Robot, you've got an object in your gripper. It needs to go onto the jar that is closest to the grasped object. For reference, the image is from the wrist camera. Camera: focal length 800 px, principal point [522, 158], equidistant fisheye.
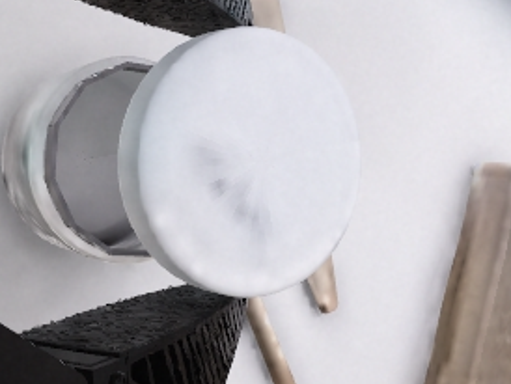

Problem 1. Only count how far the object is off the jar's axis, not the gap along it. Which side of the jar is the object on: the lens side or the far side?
the far side
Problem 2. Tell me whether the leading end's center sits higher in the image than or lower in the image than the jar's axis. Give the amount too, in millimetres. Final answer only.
Lower, 0.5 mm
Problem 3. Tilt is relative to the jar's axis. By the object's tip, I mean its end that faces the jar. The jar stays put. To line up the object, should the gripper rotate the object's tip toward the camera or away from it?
Rotate the tip 3.5° away from the camera.
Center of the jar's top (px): [141, 160]
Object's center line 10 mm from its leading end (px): [260, 162]
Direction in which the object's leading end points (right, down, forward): [-0.79, -0.01, 0.62]
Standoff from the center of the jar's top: 43.8 mm
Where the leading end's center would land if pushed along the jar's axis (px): [163, 162]
